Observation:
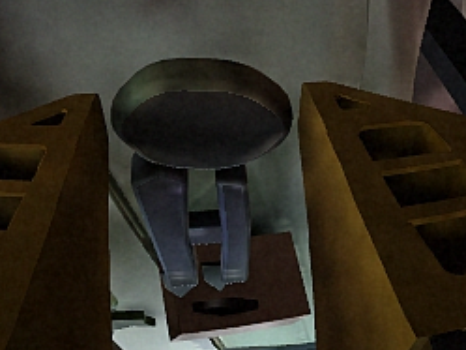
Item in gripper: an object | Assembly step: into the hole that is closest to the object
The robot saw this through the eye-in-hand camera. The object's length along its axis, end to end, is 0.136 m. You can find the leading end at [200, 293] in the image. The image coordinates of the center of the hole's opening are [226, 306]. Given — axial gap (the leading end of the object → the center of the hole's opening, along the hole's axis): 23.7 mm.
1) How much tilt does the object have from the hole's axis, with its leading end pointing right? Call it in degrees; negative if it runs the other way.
15
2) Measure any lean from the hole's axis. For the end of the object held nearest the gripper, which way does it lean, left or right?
left
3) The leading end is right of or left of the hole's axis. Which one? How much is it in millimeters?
15.9 mm left
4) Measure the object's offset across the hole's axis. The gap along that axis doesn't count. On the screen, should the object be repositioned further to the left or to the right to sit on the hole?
It should be repositioned further to the right.
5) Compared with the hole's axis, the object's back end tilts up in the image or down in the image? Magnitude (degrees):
1° up
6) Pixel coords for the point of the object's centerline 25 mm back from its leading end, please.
[197, 274]
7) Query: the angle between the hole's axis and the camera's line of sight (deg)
19
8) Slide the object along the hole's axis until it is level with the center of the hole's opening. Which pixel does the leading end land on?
[186, 305]
